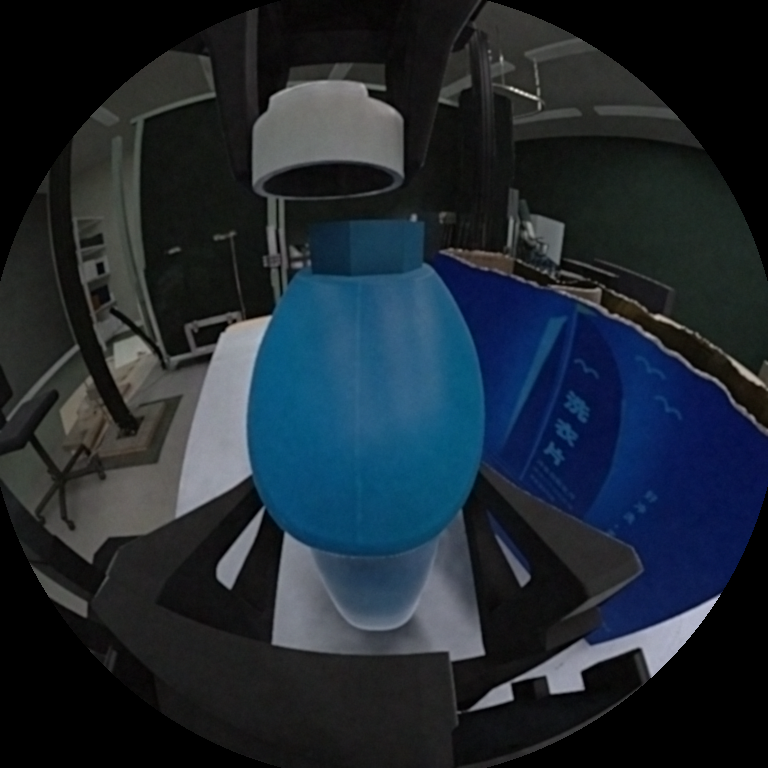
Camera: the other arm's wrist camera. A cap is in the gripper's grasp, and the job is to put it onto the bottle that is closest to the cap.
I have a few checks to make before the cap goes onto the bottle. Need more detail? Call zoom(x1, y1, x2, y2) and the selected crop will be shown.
zoom(140, 0, 430, 290)
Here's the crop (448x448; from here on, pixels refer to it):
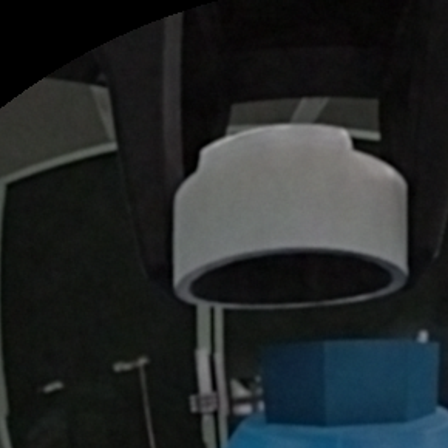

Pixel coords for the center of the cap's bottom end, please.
(291, 284)

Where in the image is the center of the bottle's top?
(345, 341)

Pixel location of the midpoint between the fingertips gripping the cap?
(290, 276)

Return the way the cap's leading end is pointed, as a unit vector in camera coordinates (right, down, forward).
[0.01, 0.89, 0.46]

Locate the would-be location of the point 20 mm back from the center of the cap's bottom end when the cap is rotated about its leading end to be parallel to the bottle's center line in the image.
(290, 161)

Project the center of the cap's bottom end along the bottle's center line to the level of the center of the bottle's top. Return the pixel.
(292, 344)

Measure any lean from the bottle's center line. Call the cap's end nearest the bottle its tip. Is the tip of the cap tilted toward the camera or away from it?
toward

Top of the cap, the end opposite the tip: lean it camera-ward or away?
Camera-ward

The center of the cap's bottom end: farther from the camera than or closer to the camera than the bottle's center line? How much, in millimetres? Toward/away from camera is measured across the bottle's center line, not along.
Can't tell exactly from this view: somewhere between 5 mm closer and 11 mm farther. A closer look or another angle would help.
